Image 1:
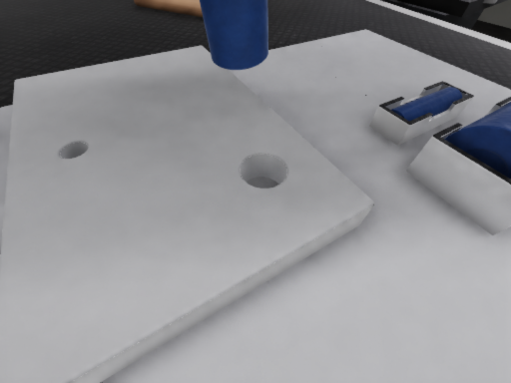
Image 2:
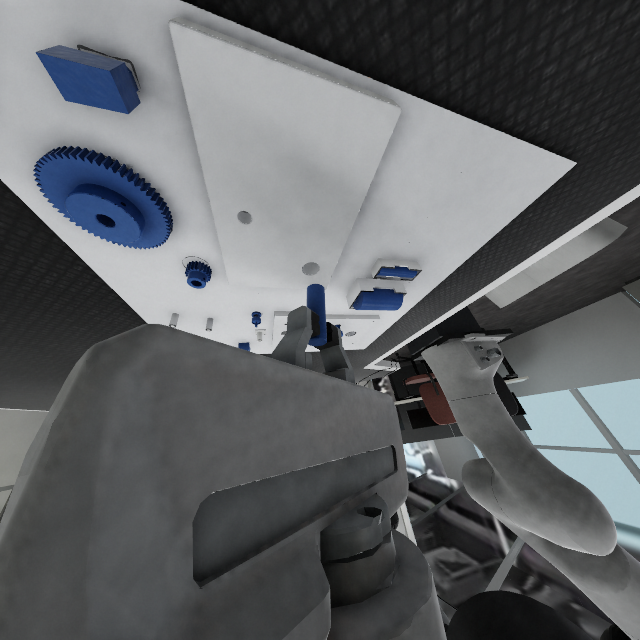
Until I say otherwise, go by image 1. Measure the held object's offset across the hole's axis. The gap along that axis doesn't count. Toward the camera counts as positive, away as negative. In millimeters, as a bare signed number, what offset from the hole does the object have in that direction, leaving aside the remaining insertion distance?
-8.4
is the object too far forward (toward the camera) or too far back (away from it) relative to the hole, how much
too far back, 8.4 mm
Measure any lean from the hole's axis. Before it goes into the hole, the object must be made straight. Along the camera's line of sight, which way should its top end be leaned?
Away from the camera
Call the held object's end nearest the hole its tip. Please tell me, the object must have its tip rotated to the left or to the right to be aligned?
To the left.
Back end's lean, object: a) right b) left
b
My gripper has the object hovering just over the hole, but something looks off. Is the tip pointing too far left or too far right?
Too far right.
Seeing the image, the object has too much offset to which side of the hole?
The left
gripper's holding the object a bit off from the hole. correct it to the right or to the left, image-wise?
to the right
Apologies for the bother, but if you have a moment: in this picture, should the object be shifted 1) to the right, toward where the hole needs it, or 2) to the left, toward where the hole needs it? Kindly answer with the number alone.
1
